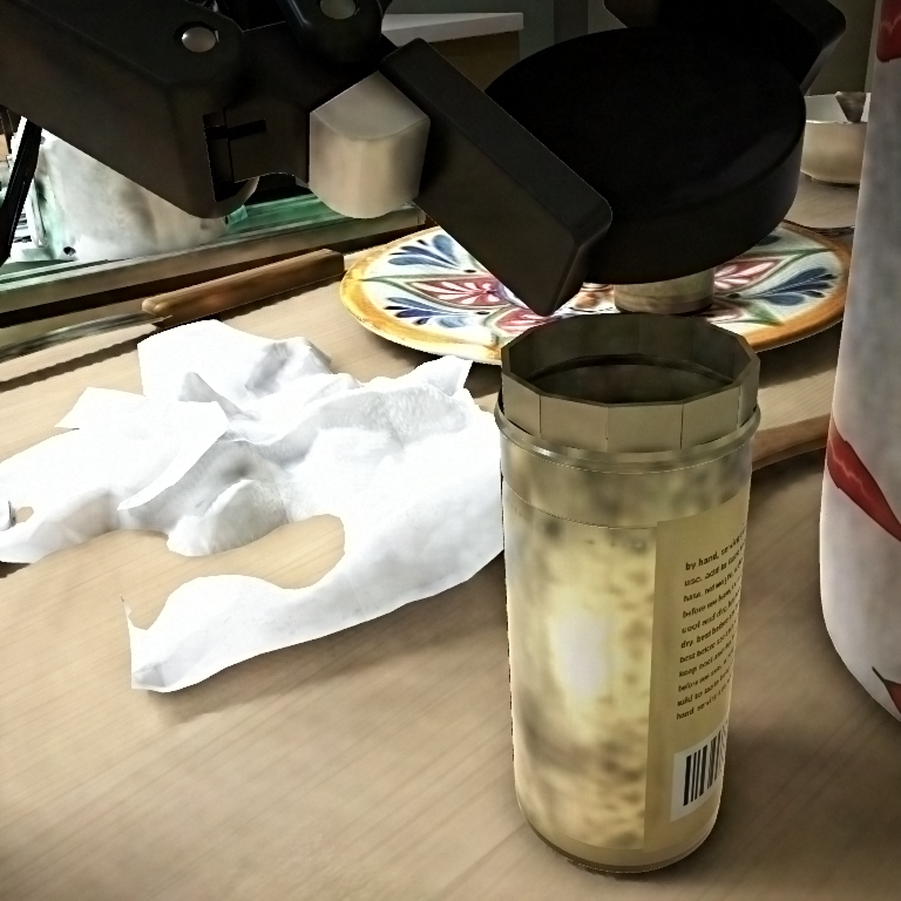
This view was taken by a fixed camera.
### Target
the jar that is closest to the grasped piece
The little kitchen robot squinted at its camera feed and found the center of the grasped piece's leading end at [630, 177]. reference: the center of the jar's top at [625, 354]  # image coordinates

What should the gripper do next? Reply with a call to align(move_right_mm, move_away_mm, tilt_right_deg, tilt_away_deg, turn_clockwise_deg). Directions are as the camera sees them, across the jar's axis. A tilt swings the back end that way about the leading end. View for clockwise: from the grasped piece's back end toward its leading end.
align(-0.2, 0.2, 2, 24, 0)
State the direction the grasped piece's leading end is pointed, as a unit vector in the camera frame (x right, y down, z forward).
[0.16, 0.62, 0.77]
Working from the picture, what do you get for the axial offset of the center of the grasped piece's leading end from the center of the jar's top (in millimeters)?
29.9 mm
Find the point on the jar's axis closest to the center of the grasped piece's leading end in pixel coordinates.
[629, 177]
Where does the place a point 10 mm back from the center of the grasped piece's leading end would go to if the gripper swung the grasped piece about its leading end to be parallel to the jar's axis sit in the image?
[632, 111]
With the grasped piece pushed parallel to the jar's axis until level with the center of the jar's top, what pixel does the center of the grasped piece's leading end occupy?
[626, 354]
